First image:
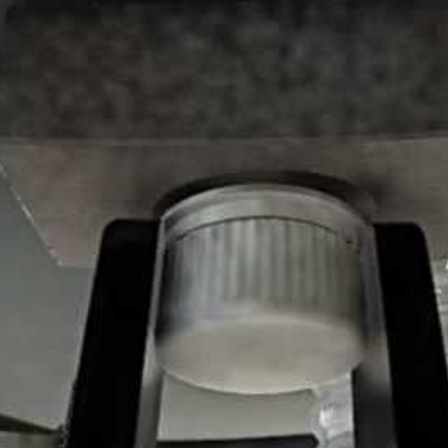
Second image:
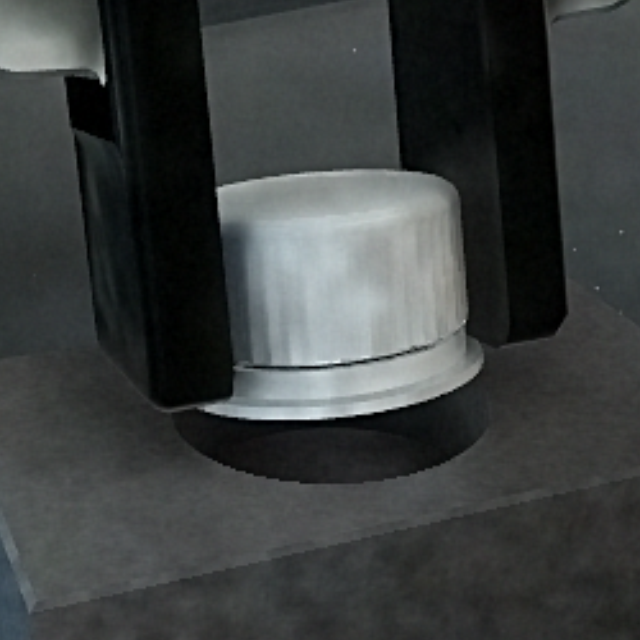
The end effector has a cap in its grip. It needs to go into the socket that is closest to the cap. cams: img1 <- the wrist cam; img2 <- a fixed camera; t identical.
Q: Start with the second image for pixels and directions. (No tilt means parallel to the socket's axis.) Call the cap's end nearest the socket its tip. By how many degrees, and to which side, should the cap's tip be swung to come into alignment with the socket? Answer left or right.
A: 4.9 degrees, left

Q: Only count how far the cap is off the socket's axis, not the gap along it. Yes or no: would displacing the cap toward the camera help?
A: No

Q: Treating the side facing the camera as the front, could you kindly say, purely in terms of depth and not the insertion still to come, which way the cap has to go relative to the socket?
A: Toward the back

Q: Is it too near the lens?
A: Yes

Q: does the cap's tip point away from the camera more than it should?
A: no
